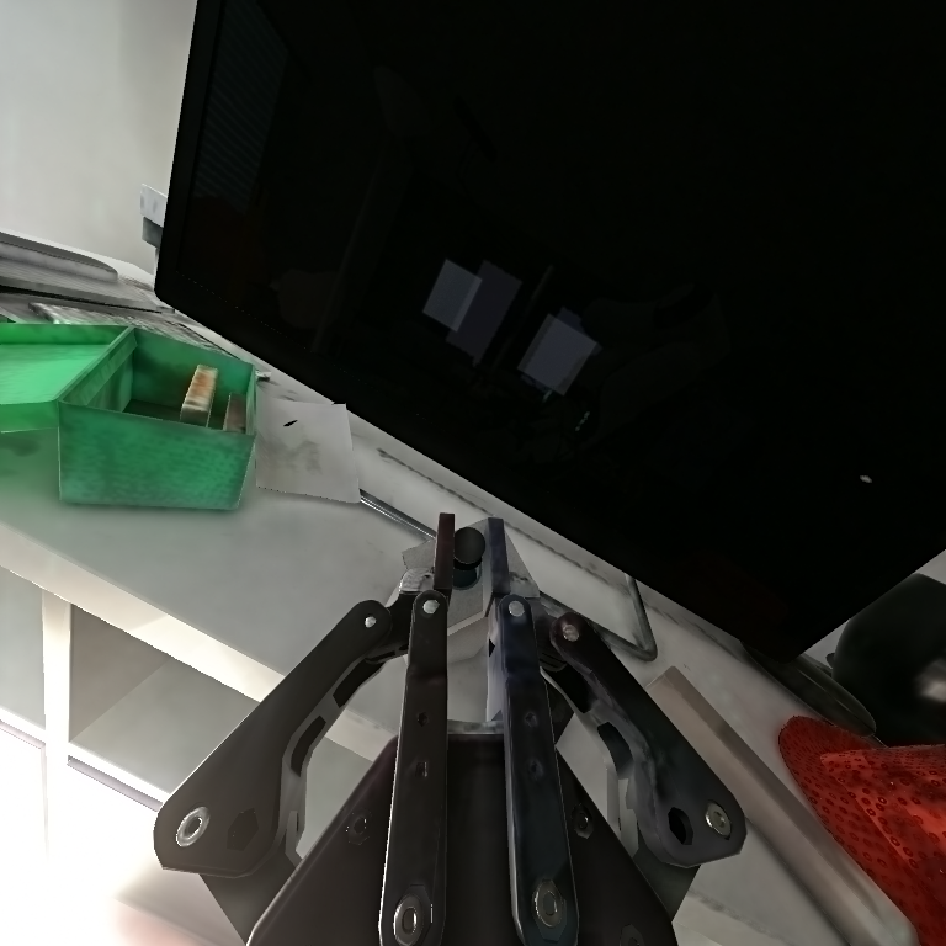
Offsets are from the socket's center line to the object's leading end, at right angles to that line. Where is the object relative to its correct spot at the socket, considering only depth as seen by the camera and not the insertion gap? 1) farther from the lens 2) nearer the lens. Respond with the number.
1
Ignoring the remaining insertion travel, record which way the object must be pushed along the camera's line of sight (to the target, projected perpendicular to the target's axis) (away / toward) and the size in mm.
Toward, 3.3 mm
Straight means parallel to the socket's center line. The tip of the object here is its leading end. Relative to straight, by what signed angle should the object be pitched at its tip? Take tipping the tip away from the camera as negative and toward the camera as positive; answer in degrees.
+12°
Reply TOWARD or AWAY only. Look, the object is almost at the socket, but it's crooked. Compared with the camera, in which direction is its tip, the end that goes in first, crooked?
AWAY
